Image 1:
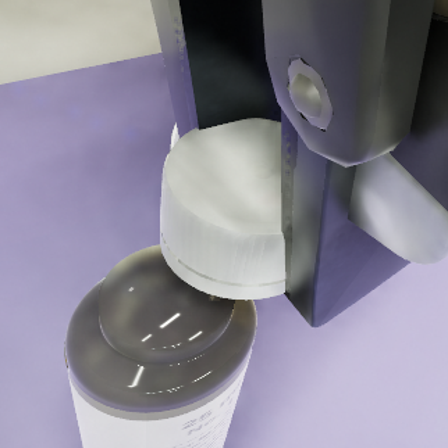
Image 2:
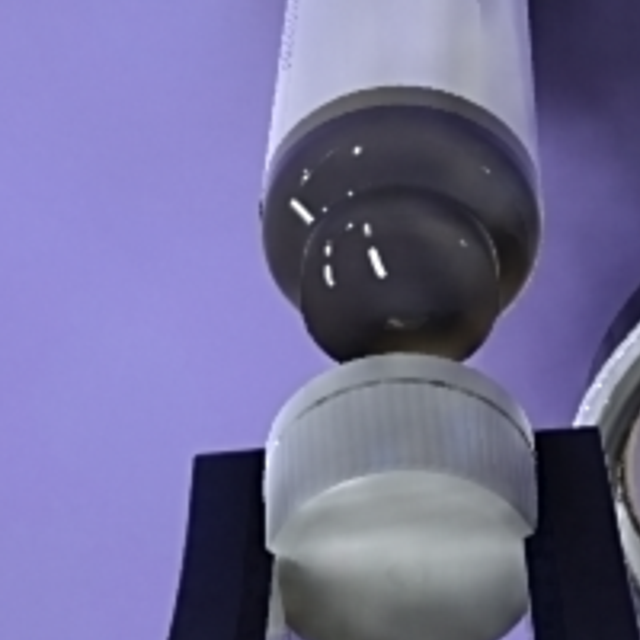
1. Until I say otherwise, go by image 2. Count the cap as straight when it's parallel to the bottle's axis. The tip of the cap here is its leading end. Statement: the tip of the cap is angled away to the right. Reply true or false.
false
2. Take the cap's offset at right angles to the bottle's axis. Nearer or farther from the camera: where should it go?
nearer
